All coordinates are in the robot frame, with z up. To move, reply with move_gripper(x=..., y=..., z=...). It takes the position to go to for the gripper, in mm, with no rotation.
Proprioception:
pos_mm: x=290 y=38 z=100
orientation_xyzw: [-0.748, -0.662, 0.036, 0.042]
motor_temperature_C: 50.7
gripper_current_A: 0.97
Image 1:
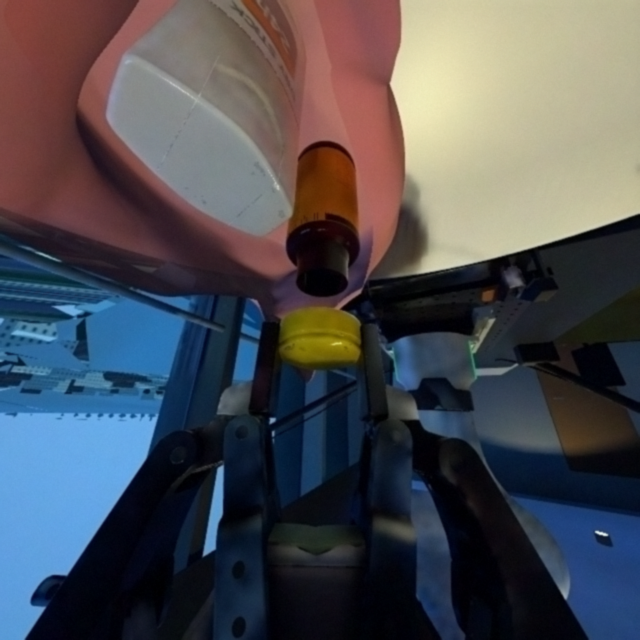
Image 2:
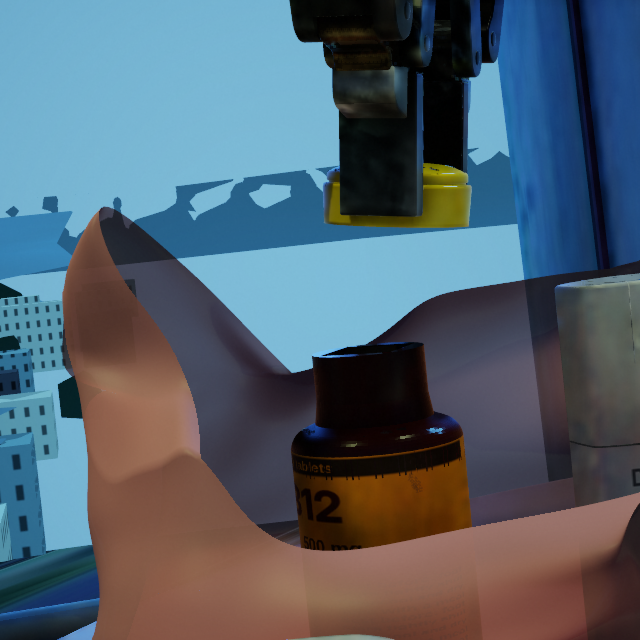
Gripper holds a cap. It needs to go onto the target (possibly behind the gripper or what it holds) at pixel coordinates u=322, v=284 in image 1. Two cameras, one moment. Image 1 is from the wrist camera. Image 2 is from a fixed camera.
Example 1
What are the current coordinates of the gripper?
x=290 y=38 z=100

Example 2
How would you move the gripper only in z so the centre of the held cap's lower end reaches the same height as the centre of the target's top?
move_gripper(x=290, y=38, z=66)

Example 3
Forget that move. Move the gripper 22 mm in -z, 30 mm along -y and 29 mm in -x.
move_gripper(x=261, y=8, z=78)
